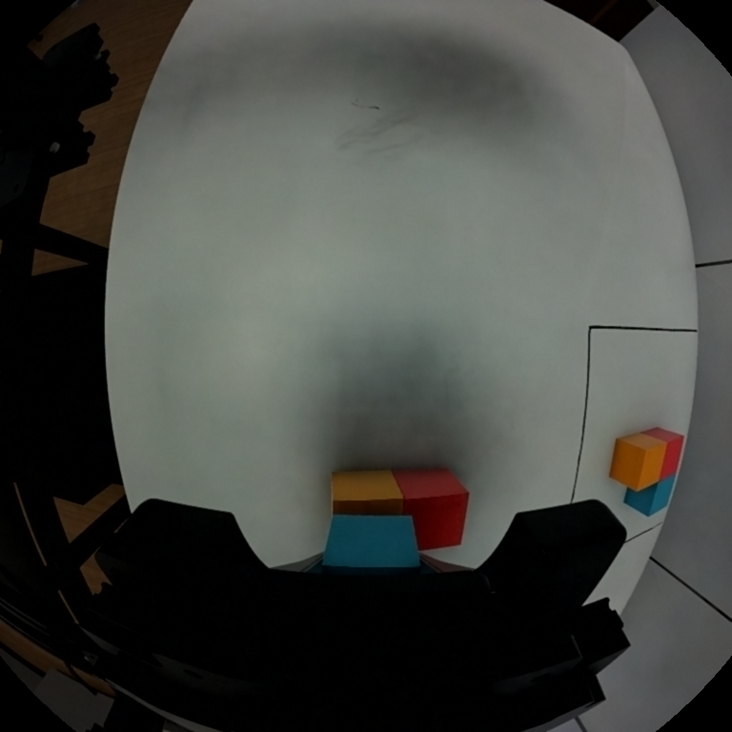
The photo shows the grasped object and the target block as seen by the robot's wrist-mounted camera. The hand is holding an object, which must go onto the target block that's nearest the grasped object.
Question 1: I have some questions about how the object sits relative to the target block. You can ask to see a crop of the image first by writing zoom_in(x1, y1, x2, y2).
zoom_in(300, 460, 450, 610)
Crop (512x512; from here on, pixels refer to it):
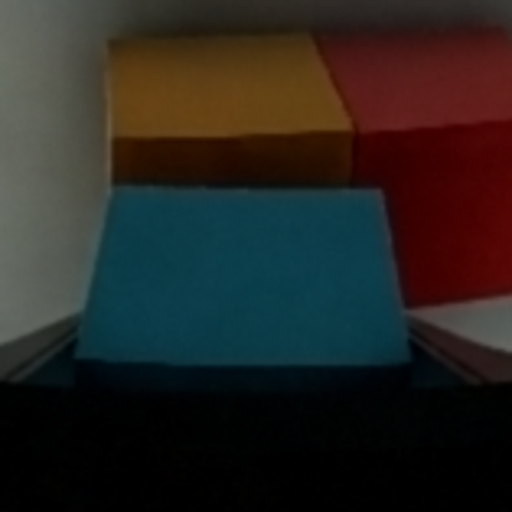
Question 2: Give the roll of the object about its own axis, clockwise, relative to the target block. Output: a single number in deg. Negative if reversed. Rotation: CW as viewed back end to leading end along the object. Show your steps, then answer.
Across its leading end, its midline runs from (116, 286) to (372, 290)
Matched to the target block, that would run from (116, 285) to (372, 291)
So it's rolled about 1° counterclockwise
Answer: -1
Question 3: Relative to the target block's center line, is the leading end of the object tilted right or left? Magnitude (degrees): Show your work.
Leading end at (244, 290)
20 mm back along its center line: (242, 374)
If it were straight, that would be at (263, 372)
The difference has a component of 20.5 px left
At about 7.17 px/mm, that's 20.5 / 7.17 = 2.9 mm
Its back end leans asin(2.9 / 20) = 8° that way, so its leading end points right
Answer: right, 8 deg
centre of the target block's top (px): (231, 234)
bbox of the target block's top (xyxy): [108, 127, 356, 327]
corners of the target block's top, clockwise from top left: (108, 137), (356, 127), (341, 315), (113, 327)
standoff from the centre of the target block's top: 16.6 mm
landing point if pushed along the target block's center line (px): (231, 233)
